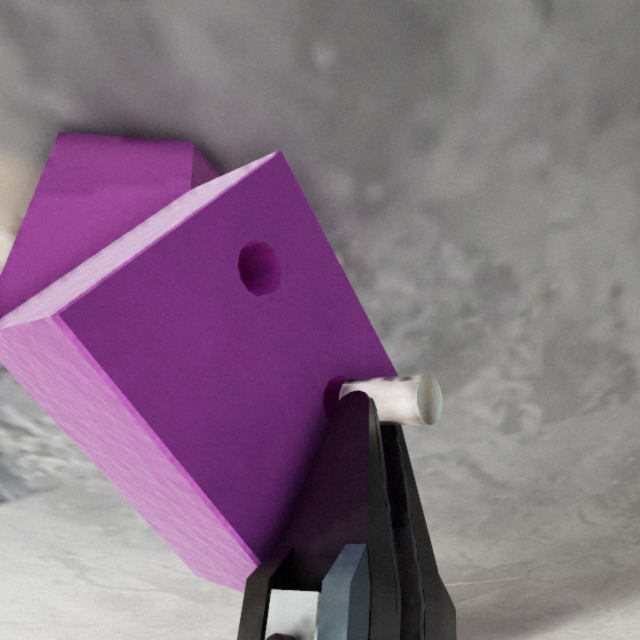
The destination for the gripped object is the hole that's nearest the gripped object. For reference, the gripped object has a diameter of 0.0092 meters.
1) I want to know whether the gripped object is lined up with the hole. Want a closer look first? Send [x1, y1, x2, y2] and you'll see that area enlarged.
[290, 300, 490, 500]
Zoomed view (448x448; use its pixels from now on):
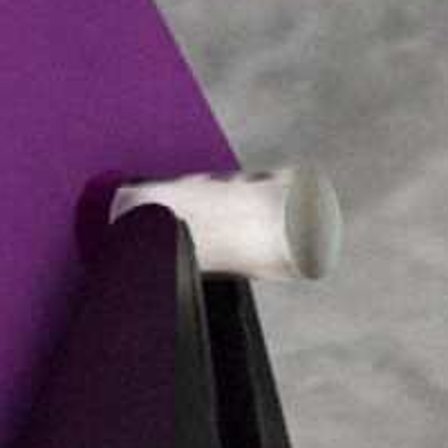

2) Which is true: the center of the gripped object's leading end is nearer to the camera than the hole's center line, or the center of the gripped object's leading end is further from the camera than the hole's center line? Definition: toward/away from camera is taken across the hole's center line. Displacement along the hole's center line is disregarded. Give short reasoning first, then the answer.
Leading end at [141, 226], hole at [111, 226]
Gap along the axis ≈ 1.6 mm
Pushed straight in, it lands at [128, 226]
Its miss has a component of 16.7 px further from the camera
Scale that way ≈ 6.89 px/mm
Offset = 16.7 / 6.89 = 2.4 mm
Answer: further

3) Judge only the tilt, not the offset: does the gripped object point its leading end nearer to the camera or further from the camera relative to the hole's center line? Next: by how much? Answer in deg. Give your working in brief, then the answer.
Leading end at [141, 226]
10 mm back along its center line: [233, 224]
If it were straight, that would be at [234, 226]
The difference has a component of 1.0 px nearer to the camera
At about 6.5 px/mm, that's 1.0 / 6.5 = 0.2 mm
Its back end leans asin(0.2 / 10) = 1° that way, so its leading end points further from the camera
Answer: further, 1 deg

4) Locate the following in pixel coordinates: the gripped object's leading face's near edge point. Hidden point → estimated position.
[109, 226]

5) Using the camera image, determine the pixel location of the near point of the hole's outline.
[73, 226]

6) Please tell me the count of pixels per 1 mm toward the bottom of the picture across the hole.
11.3

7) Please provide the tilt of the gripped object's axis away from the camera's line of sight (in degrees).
52 deg

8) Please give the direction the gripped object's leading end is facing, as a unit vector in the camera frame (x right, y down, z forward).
[-0.74, 0.12, 0.66]
